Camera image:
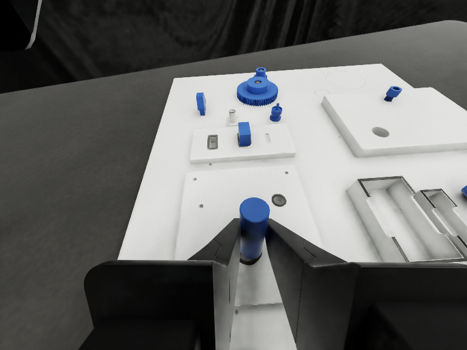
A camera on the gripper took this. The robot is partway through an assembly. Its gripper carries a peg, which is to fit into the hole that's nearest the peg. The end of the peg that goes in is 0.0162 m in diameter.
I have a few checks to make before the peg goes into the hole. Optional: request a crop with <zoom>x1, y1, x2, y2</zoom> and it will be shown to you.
<zoom>190, 180, 290, 280</zoom>
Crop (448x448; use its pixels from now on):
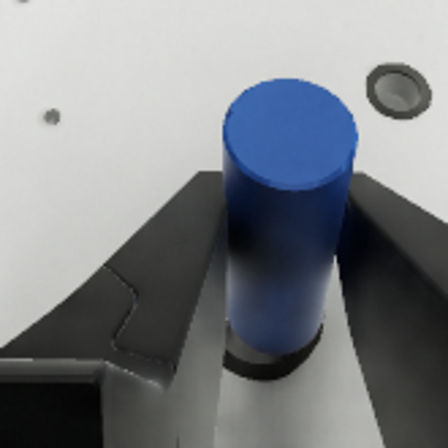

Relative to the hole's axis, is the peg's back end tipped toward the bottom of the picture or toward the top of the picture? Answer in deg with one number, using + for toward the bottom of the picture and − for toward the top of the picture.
-12

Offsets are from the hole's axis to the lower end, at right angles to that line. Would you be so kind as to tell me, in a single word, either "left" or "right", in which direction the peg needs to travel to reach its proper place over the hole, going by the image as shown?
left

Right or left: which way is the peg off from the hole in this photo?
It's off to the right.

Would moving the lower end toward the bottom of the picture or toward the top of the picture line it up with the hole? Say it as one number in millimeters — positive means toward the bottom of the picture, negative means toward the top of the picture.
0
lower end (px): (274, 304)
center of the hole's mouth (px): (259, 307)
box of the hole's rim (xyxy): [208, 254, 310, 363]
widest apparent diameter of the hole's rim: 109 px
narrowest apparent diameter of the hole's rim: 101 px
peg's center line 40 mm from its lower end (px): (285, 171)
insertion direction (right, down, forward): [0.04, 0.58, 0.82]

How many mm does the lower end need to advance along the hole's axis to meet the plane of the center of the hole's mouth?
Unclear when looking along the axis: about 0 to 7 mm. A look from the side would settle it.
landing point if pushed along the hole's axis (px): (273, 307)
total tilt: 12°
